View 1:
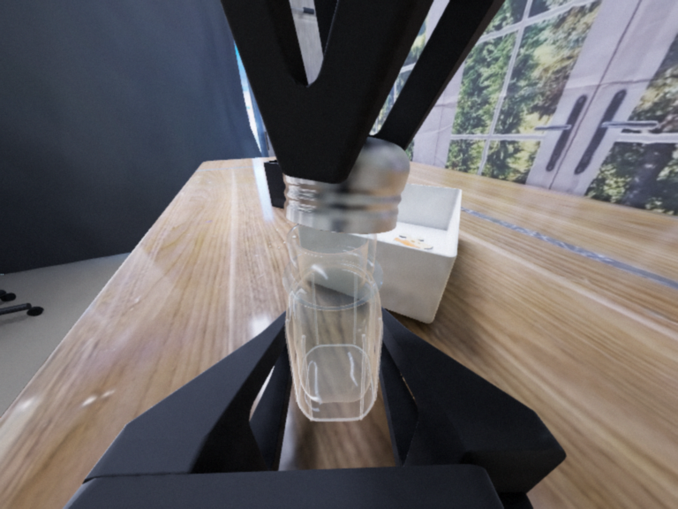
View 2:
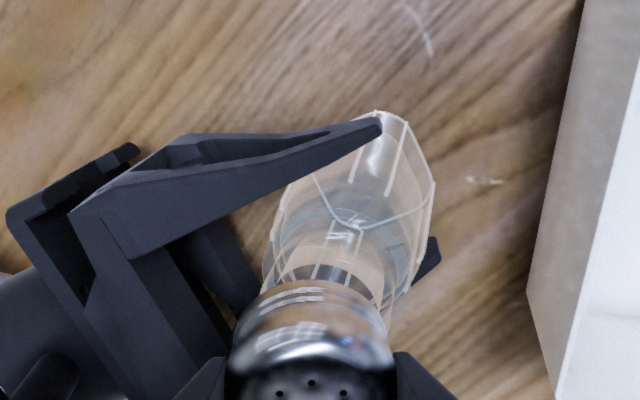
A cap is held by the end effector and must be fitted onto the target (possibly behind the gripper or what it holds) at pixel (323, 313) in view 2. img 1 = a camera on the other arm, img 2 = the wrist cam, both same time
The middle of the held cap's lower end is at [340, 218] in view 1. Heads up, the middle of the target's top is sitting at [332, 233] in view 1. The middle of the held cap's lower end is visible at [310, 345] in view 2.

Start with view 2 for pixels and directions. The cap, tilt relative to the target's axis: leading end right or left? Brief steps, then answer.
Leading end at [310, 345]
10 mm back along its center line: [311, 376]
If it were straight, that would be at [300, 375]
The difference has a component of 10.8 px right
At about 5.02 px/mm, that's 10.8 / 5.02 = 2.2 mm
Its rear end leans asin(2.2 / 10) = 13° that way, so its leading end points left
=> left

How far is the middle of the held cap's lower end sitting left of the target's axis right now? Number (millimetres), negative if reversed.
0.4

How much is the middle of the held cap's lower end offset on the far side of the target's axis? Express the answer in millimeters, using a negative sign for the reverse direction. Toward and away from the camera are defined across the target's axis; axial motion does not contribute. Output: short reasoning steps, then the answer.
View 2: leading end at [310, 345], target at [323, 313]
View 1: leading end at [340, 218], target at [332, 233]
Let g be the gap along the axis, d the offset away from view 2's camera, and s the offset to the right in view 2
s ≈ -0.4 mm
In view 2 it looks 7.3 mm out along the axis: 0.58 g + 0.82 d = 7.3
In view 1 it looks 4.6 mm out along the axis: 0.89 g - 0.32 d + 0.33 s = 4.6
Solving: g = 6.8 mm, d = 4.1 mm
=> 4.1
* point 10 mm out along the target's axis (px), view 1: [331, 204]
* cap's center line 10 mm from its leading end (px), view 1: [344, 183]
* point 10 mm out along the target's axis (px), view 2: [314, 340]
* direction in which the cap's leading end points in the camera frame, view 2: [-0.03, -0.40, 0.92]
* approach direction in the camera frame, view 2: [0.19, -0.38, 0.91]
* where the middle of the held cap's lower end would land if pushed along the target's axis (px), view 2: [316, 327]
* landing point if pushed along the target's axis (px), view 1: [340, 237]

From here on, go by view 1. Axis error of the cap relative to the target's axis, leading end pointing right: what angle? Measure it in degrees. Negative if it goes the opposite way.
-7

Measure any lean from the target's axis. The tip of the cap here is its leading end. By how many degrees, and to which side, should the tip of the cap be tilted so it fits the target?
7° to the right
